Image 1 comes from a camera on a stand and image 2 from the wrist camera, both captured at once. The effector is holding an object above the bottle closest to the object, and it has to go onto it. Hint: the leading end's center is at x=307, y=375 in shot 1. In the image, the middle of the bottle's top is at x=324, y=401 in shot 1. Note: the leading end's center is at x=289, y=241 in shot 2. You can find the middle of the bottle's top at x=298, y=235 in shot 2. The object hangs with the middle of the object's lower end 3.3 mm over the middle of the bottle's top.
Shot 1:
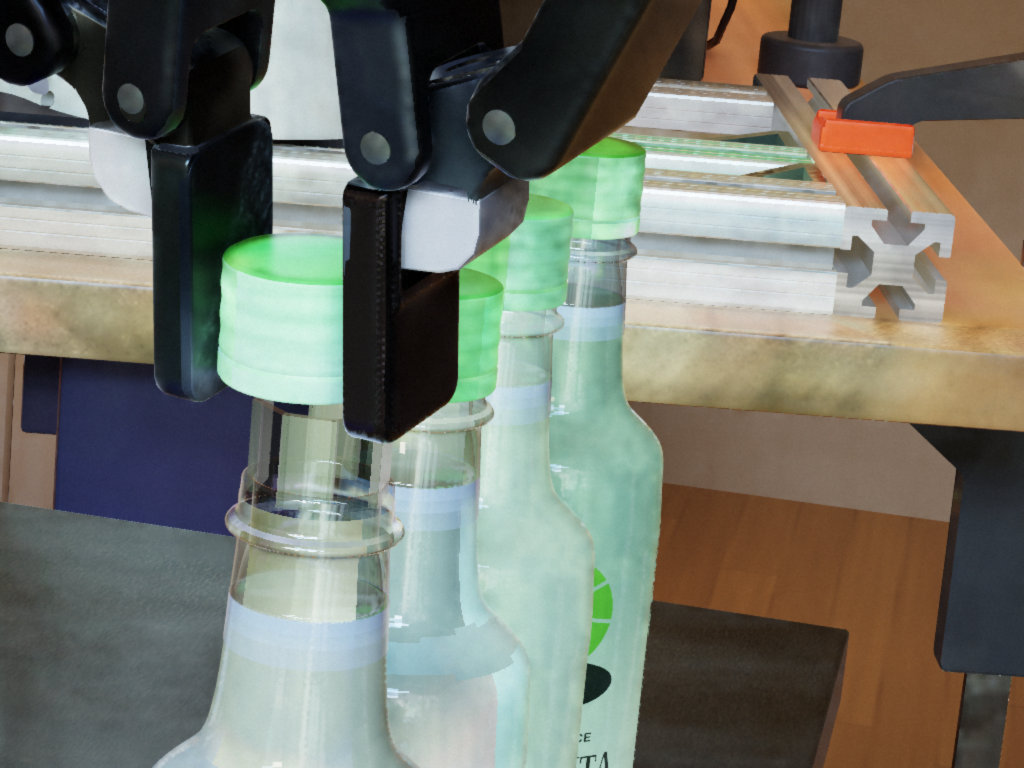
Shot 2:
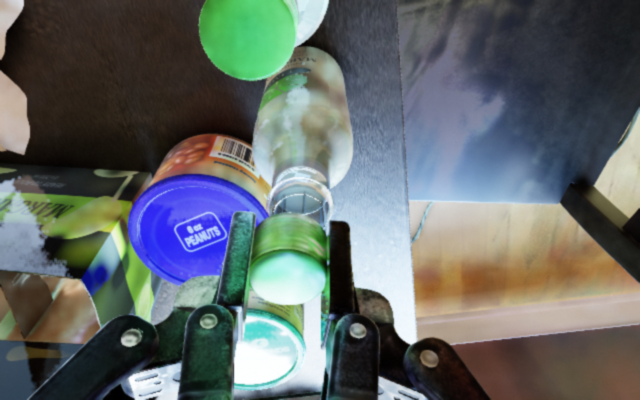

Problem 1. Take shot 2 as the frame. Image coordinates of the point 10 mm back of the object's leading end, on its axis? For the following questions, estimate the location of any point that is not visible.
x=288, y=261
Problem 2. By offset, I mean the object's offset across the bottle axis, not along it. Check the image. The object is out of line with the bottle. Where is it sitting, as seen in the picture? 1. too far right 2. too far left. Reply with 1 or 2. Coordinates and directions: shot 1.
2
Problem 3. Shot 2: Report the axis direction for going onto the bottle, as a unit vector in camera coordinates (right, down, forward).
[-0.01, -0.54, 0.84]
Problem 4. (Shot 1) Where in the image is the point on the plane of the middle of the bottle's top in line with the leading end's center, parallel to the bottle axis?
x=306, y=397
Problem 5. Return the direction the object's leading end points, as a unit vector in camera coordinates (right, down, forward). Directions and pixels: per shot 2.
[-0.01, -0.60, 0.80]
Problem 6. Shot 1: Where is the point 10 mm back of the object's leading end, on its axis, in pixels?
x=310, y=308
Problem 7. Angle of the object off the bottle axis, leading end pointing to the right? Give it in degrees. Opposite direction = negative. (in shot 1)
2
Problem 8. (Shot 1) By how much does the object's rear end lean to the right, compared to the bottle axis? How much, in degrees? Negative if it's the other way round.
-2
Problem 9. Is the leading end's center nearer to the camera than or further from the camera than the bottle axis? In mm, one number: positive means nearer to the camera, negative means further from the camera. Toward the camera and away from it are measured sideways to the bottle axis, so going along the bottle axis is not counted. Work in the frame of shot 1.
-1
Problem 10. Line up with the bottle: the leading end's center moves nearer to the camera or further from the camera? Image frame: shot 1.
nearer
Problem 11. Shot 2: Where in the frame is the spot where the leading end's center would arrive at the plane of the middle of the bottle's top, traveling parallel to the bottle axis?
x=290, y=235
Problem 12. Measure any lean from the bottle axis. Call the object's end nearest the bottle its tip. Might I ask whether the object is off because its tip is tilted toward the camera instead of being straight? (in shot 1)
No
